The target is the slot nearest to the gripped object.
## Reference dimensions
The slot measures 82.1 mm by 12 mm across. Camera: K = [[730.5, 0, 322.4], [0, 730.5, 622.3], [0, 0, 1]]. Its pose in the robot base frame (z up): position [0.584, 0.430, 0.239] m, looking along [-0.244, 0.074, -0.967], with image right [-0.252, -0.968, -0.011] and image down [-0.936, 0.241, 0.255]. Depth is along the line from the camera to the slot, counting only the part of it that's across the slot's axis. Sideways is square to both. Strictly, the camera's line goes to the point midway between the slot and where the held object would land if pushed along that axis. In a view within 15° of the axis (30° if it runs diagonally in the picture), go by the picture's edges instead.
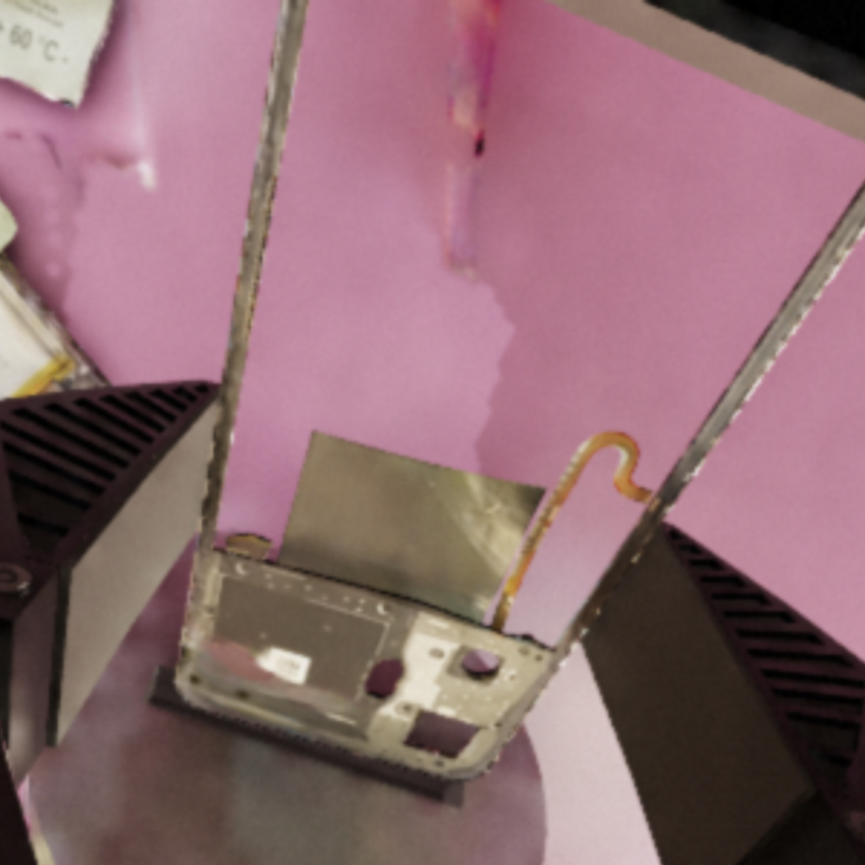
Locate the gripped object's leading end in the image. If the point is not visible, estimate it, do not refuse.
[326, 737]
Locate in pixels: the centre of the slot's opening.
[309, 736]
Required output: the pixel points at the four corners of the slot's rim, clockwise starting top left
[157, 664], [465, 768], [462, 809], [140, 701]
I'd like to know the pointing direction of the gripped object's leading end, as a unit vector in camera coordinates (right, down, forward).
[-0.24, 0.70, 0.68]
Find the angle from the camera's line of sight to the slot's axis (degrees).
35°
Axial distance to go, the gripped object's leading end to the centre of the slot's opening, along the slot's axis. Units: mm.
3 mm
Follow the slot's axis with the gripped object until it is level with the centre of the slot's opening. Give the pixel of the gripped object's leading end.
[323, 743]
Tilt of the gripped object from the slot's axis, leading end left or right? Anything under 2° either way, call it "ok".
right
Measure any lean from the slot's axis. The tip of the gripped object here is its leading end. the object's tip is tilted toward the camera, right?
yes
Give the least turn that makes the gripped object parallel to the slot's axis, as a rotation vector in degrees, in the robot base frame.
[-1, -4, -3]
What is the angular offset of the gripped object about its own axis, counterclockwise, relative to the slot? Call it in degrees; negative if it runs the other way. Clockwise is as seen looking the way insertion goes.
1
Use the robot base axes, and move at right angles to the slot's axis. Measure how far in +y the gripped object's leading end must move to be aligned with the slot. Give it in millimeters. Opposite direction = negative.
3
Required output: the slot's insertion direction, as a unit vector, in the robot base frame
[-0.70, 0.48, -0.53]
